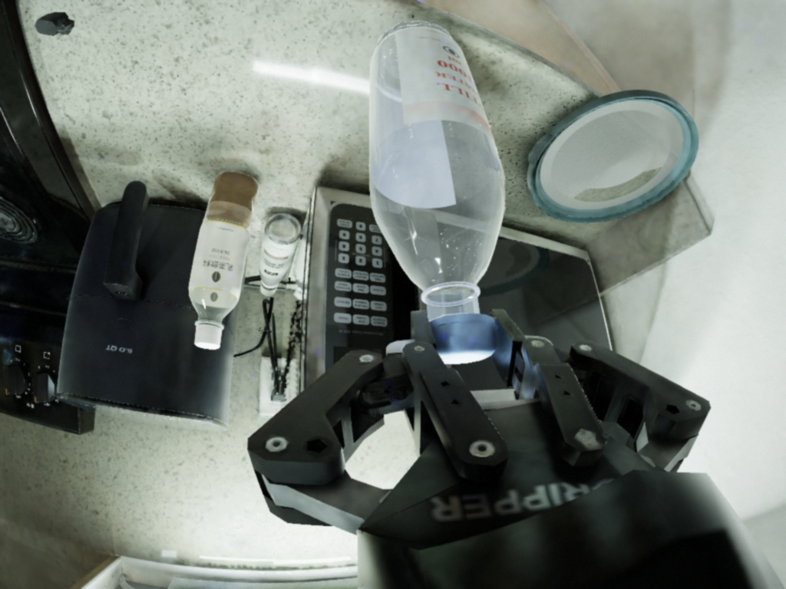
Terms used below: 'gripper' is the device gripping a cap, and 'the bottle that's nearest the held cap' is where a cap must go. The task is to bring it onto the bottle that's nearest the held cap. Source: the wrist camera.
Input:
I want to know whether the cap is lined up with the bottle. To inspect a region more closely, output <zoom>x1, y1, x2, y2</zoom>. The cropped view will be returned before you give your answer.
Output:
<zoom>390, 270, 510, 390</zoom>
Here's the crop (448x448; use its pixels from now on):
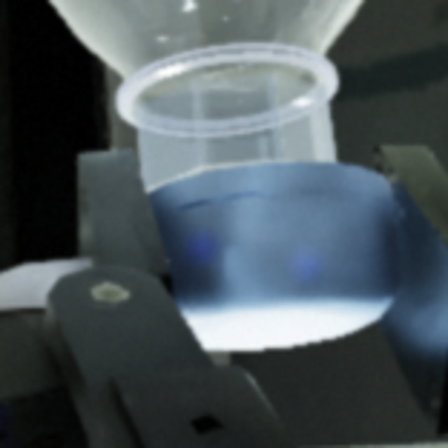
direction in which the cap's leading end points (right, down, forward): [-0.02, -0.92, 0.39]
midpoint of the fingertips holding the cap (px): [249, 219]
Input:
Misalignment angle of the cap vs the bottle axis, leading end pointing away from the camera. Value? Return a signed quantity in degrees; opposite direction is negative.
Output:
0
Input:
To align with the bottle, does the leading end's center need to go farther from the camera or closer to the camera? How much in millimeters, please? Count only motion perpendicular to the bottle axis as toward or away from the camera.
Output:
farther, 9.9 mm
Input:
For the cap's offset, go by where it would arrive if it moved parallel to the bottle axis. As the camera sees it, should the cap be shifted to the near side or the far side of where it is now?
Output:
the far side
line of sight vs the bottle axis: 73°
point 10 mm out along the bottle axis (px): [247, 267]
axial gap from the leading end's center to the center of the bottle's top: 4.4 mm
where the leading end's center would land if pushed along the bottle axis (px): [257, 169]
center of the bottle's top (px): [240, 194]
